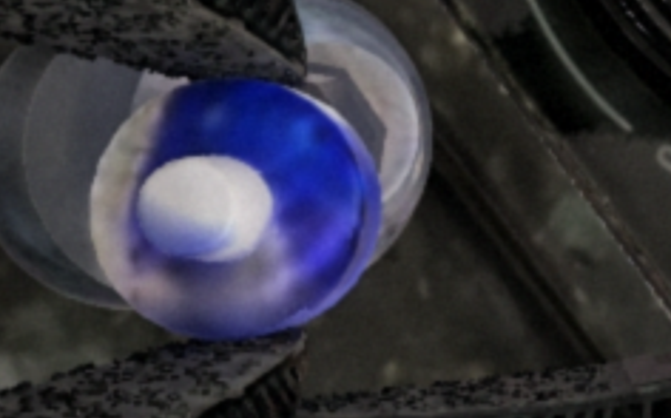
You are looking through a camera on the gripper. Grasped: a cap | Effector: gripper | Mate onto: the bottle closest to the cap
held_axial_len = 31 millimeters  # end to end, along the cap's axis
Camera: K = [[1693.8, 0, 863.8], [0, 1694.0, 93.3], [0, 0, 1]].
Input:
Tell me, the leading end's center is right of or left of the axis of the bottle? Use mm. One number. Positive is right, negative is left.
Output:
-5.9

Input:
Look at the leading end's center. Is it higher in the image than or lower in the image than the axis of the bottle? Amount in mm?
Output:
Lower, 7.4 mm
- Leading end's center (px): (256, 208)
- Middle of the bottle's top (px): (292, 149)
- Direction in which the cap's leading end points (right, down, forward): [-0.12, 0.07, 0.99]
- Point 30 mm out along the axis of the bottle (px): (356, 143)
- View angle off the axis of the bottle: 13°

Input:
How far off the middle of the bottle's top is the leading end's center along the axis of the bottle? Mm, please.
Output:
Unclear when looking along the axis: roughly 1 to 25 mm. A look from the side would settle it.
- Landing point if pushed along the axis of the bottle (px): (241, 208)
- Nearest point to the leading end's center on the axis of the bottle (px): (307, 148)
